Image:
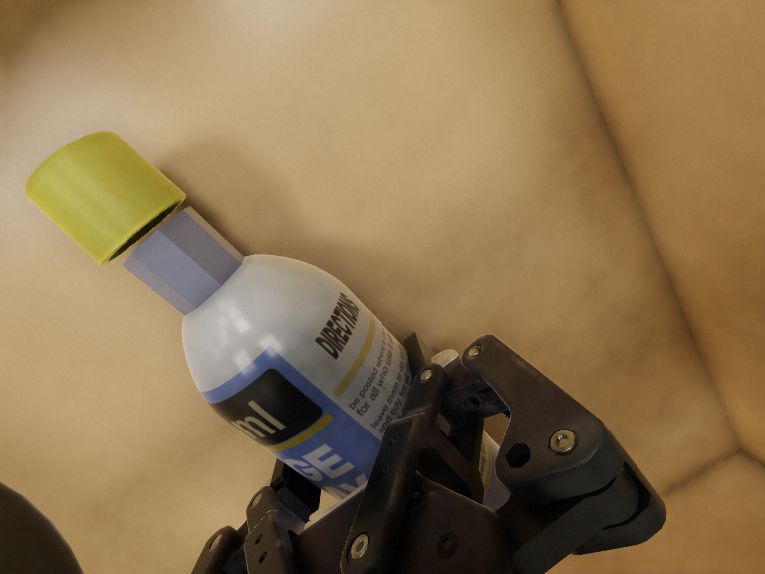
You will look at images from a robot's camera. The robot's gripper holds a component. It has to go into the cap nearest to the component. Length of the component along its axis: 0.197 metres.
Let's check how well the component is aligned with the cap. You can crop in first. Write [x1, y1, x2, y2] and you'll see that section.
[0, 120, 350, 470]
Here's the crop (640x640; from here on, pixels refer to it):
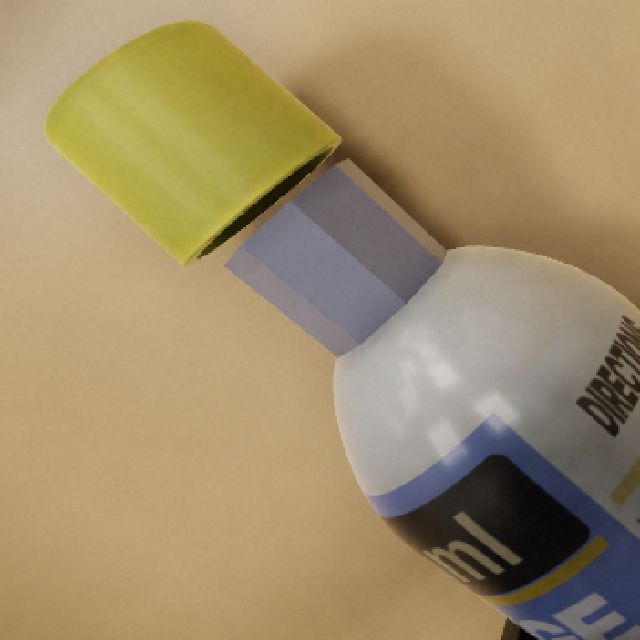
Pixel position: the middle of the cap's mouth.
(267, 201)
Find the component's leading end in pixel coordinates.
(288, 209)
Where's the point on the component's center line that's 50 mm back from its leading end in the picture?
(491, 387)
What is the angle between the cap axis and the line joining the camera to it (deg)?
86°
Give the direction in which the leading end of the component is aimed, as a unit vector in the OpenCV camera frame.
[-0.62, -0.69, -0.38]
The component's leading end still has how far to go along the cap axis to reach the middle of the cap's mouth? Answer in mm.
3 mm
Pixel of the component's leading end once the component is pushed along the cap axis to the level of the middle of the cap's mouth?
(274, 196)
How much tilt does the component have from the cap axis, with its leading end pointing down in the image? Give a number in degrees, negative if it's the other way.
1
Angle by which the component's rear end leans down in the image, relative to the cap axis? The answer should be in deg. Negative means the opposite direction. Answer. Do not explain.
-1
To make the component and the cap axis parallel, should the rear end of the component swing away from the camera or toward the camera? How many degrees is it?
Away, 1°
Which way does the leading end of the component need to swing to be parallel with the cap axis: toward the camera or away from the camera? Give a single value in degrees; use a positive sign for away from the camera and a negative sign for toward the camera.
-1
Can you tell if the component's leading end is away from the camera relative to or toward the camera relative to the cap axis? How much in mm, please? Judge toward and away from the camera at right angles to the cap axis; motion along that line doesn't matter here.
Hard to tell from this view: somewhere between 11 mm toward and 7 mm away. A closer look or another angle would help.
